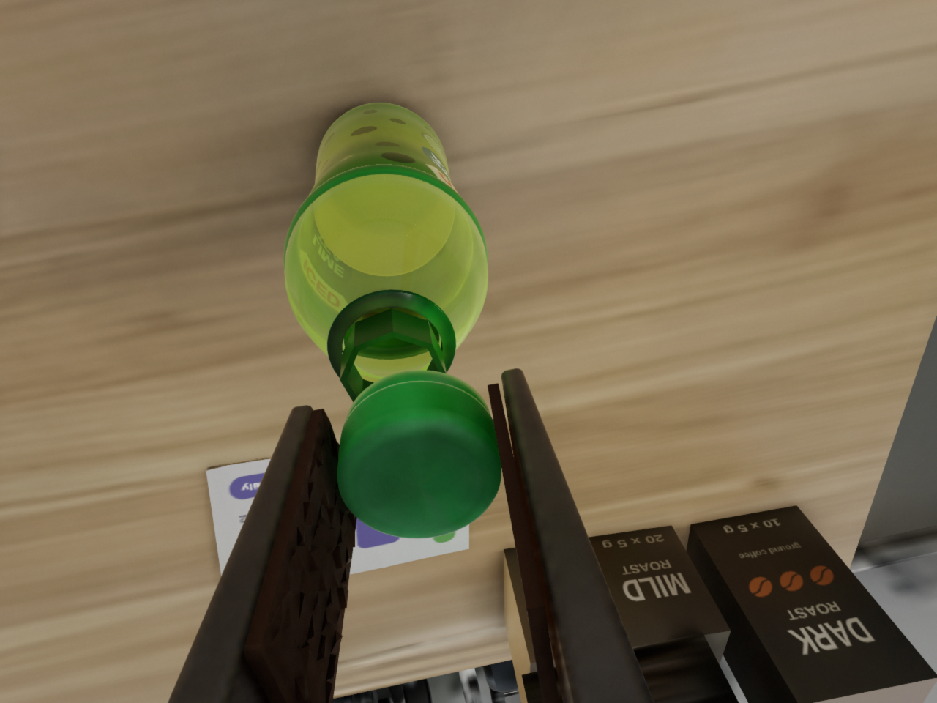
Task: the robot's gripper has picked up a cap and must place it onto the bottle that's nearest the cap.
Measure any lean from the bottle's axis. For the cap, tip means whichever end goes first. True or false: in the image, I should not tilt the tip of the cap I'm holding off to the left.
False
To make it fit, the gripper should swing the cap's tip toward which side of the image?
Left
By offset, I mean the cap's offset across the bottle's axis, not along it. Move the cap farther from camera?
Yes
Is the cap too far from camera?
No
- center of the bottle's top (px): [394, 377]
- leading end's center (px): [419, 431]
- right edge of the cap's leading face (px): [492, 426]
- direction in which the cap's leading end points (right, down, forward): [-0.08, -0.52, 0.85]
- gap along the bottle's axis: 23.1 mm
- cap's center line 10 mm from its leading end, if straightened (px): [423, 465]
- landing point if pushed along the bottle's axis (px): [412, 367]
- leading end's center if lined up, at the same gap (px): [397, 442]
